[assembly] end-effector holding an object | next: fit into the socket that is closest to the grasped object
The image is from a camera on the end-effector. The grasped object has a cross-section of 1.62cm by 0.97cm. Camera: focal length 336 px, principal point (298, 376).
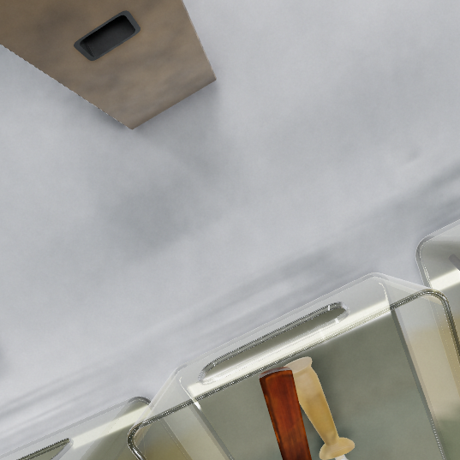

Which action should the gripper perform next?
Tilt the object's tail end 14 degrees to the right and 8 degrees further from the camera, pivoting on its leading end. Turn it 9 degrees anticlockwise, as seen from its tail end. Move the object 3.8 mm to the right and 5.6 mm nearer to the camera. Then push it straight in.
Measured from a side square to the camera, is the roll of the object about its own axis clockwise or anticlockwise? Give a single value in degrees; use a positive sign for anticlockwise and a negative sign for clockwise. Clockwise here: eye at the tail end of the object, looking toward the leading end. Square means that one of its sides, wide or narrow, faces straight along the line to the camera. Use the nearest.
-2
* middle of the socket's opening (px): (108, 37)
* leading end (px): (274, 370)
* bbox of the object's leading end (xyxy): [257, 364, 291, 376]
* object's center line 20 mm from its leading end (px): (284, 408)
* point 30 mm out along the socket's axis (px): (162, 140)
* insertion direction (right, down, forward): [-0.42, -0.82, -0.38]
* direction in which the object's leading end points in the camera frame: [-0.23, -0.94, -0.24]
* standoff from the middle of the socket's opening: 127.9 mm
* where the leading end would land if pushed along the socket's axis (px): (103, 52)
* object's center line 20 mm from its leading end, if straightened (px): (291, 403)
